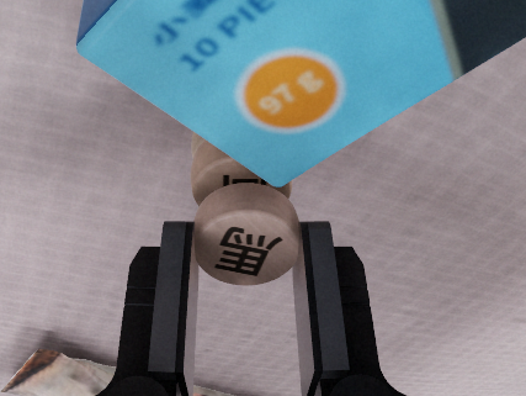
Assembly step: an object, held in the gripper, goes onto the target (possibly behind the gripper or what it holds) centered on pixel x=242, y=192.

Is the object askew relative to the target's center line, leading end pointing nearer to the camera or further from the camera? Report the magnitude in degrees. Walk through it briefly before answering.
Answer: Leading end at (246, 220)
10 mm back along its center line: (246, 250)
If it were straight, that would be at (248, 255)
The difference has a component of 4.1 px nearer to the camera
At about 2.51 px/mm, that's 4.1 / 2.51 = 1.6 mm
Its rear end leans asin(1.6 / 10) = 9° that way, so its leading end points further from the camera
Answer: Further, 9°
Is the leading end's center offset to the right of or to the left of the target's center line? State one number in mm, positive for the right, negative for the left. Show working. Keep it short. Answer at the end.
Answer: Leading end at (246, 220), target at (242, 192)
Gap along the axis ≈ 6.5 mm
Pushed straight on, it lands at (244, 199)
Its miss has a component of 2.2 px to the right
Scale that way ≈ 4.11 px/mm
Offset = 2.2 / 4.11 = 0.5 mm
Answer: +0.5
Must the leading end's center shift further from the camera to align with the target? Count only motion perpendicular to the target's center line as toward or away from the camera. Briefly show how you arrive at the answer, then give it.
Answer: Leading end at (246, 220), target at (242, 192)
Gap along the axis ≈ 6.5 mm
Pushed straight on, it lands at (244, 199)
Its miss has a component of 7.0 px further from the camera
Scale that way ≈ 2.66 px/mm
Offset = 7.0 / 2.66 = 2.6 mm
Answer: No
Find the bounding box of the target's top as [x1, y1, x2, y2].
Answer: [191, 157, 292, 223]
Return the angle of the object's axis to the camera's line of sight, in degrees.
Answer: 43°
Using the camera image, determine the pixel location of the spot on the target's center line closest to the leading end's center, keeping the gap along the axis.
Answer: (243, 213)
